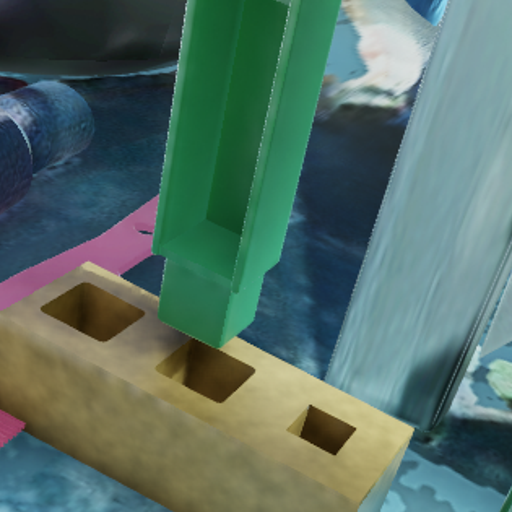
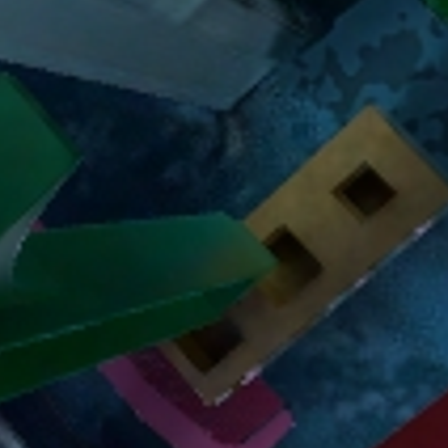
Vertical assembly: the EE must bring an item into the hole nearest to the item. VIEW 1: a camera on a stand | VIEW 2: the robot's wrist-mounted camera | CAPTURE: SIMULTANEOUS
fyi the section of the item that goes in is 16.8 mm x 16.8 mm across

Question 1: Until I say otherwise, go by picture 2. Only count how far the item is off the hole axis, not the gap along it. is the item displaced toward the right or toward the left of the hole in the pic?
toward the left

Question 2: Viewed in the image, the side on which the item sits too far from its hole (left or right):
Left

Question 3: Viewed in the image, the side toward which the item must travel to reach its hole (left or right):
Right

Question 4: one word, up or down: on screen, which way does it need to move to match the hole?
down

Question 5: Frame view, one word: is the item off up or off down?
up

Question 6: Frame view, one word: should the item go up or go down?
down
